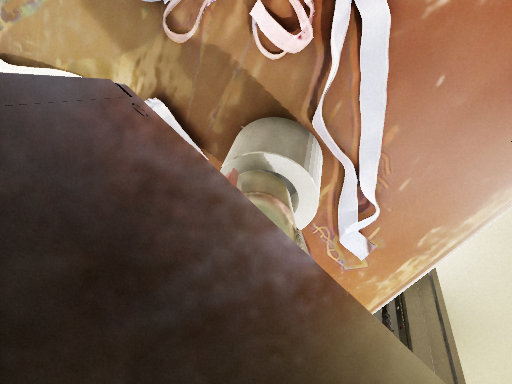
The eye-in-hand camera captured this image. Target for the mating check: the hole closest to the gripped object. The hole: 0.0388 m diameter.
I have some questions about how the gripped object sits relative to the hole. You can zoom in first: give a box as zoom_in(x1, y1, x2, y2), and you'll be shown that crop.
zoom_in(190, 130, 320, 260)
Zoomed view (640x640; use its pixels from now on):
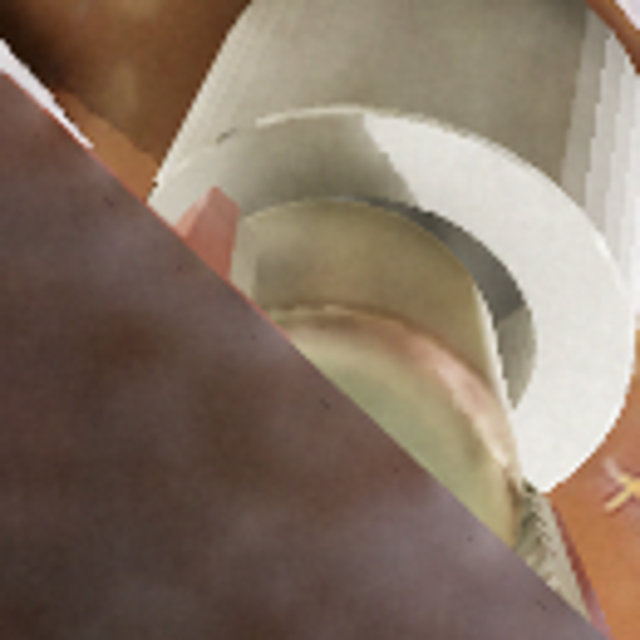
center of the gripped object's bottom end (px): (327, 357)
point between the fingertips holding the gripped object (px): (327, 418)
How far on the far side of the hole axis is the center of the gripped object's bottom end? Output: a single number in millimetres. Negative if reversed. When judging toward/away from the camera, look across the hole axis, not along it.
-1
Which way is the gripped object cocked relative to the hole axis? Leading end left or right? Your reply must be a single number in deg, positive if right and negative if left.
-5
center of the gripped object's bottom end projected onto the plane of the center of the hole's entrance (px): (338, 322)
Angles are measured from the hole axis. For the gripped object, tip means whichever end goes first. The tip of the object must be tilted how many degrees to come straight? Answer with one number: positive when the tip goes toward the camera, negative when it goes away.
+20°
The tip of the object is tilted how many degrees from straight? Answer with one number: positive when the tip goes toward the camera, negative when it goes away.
-20°
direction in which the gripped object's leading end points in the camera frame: [0.02, -0.30, 0.95]
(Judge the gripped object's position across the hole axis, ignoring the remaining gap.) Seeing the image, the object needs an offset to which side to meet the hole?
The right
